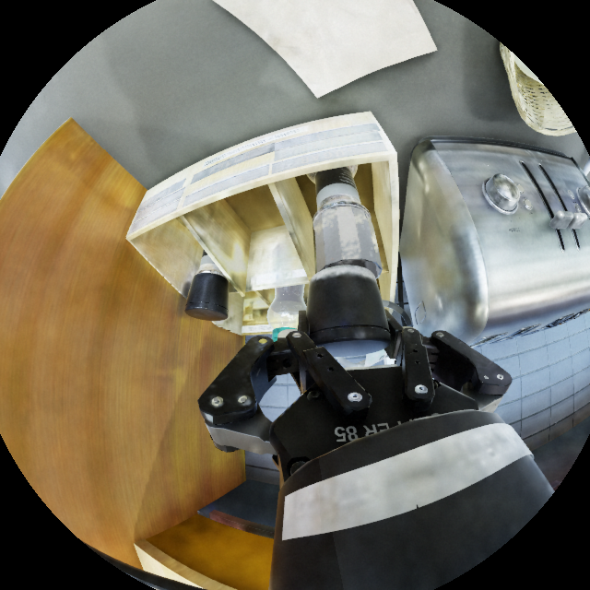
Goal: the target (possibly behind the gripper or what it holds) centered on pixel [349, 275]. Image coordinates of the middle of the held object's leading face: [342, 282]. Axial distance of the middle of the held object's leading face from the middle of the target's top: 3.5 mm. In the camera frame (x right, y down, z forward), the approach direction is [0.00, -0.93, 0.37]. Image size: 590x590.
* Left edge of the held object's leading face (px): [309, 285]
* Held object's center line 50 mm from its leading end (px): [346, 348]
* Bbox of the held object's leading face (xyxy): [309, 264, 375, 295]
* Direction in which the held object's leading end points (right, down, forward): [0.02, -0.91, 0.42]
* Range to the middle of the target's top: 16.9 cm
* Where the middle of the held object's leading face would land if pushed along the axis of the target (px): [342, 277]
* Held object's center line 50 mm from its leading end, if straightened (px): [347, 348]
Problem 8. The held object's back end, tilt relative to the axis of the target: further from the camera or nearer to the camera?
Nearer
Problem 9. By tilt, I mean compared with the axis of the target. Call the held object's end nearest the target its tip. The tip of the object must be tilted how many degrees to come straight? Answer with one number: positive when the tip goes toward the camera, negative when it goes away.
+3°
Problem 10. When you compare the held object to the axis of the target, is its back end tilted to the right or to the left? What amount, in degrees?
0°
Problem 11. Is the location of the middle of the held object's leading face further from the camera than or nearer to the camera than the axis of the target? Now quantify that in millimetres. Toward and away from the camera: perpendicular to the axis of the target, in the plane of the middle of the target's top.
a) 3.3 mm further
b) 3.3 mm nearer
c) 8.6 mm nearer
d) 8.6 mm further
a
